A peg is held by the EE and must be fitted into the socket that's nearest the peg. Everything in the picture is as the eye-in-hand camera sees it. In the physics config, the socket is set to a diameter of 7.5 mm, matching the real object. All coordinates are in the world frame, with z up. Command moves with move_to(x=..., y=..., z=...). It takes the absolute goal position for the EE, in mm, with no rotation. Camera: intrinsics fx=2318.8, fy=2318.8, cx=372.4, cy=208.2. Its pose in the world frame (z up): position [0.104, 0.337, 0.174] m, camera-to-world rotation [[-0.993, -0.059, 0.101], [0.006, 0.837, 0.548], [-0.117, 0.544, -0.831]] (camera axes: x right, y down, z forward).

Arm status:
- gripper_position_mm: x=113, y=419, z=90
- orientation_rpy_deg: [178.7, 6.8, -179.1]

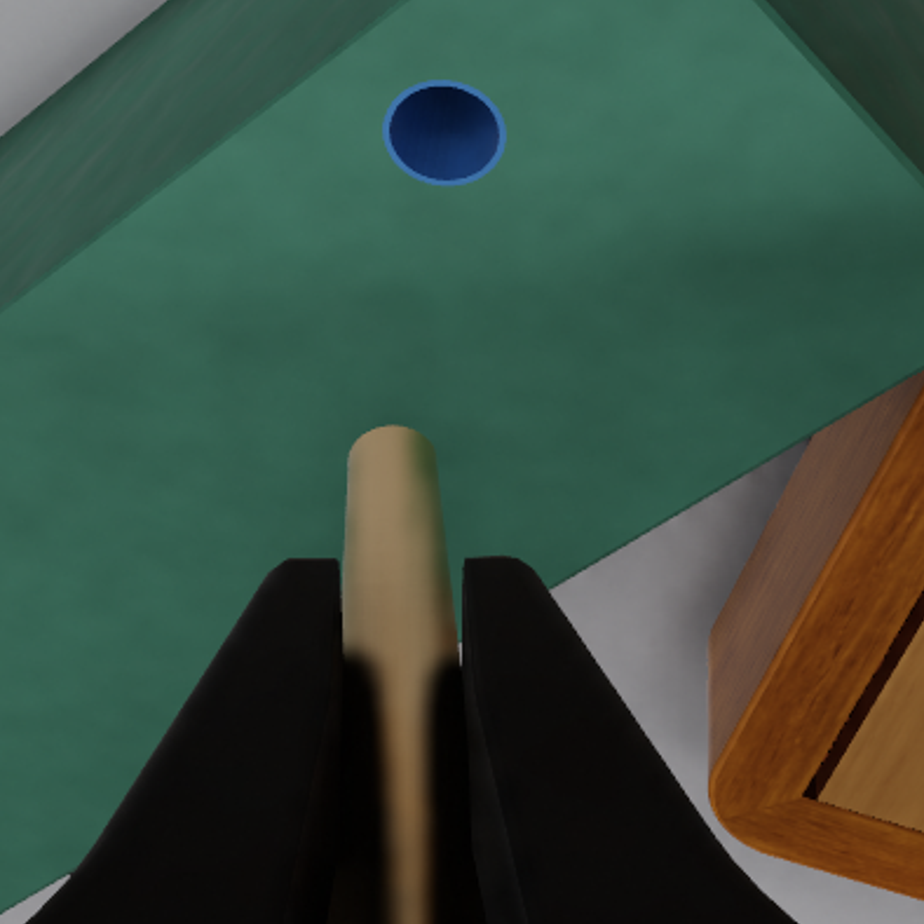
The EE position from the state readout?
x=113, y=419, z=90
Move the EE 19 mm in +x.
move_to(x=132, y=419, z=90)
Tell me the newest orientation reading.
[178.7, 6.8, -179.1]
